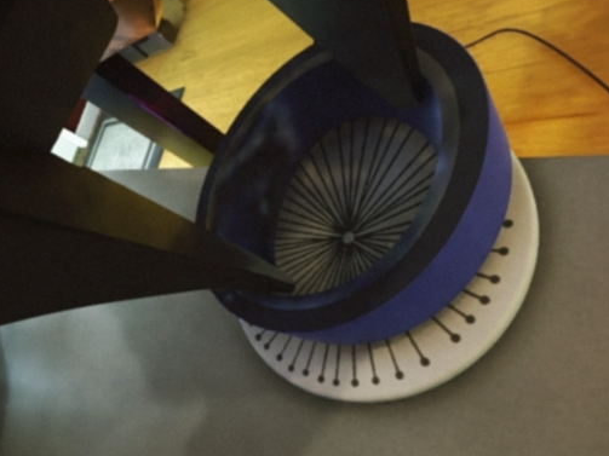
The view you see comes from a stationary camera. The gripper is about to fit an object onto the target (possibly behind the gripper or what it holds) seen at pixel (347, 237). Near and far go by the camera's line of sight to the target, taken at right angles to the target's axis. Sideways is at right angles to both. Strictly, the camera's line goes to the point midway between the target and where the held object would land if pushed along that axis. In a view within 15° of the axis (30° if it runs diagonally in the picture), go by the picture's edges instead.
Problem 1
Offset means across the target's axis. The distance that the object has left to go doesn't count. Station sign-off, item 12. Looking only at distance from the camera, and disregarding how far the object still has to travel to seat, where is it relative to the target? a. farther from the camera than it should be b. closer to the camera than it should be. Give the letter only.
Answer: a
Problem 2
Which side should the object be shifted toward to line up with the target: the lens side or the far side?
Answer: the lens side
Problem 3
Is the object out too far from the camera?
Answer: Yes
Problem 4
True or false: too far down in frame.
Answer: False
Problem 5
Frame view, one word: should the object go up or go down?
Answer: down
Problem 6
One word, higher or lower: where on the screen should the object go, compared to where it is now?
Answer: lower
